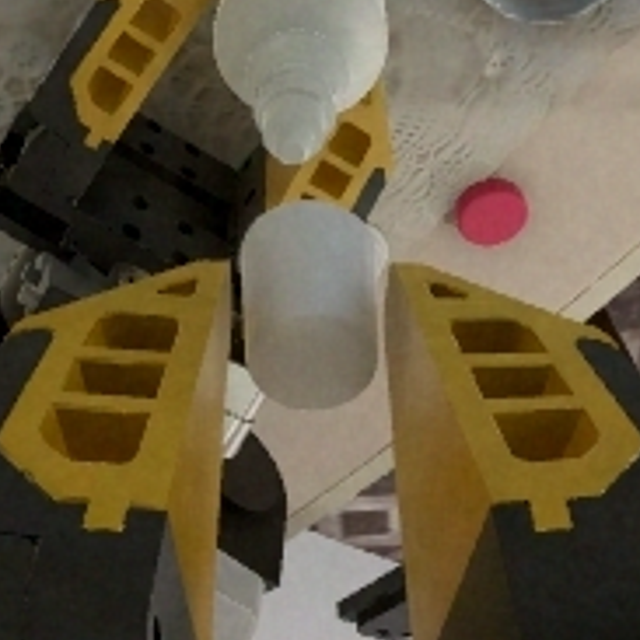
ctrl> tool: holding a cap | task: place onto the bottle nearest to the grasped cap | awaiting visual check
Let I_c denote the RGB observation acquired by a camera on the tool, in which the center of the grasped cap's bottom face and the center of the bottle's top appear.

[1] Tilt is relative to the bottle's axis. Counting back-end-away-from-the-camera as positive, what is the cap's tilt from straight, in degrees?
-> -7.7 degrees
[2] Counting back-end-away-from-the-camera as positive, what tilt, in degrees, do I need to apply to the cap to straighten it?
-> 7.7 degrees
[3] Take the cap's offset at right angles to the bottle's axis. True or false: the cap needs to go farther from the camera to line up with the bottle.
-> False
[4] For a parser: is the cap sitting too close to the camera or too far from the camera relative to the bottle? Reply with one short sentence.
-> It is too far from the camera.
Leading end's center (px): [308, 258]
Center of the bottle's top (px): [292, 153]
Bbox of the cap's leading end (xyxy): [240, 198, 377, 313]
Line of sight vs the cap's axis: 33.0 deg
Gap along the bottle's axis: 27 mm
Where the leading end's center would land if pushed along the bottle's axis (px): [309, 172]
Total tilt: 7.7 deg
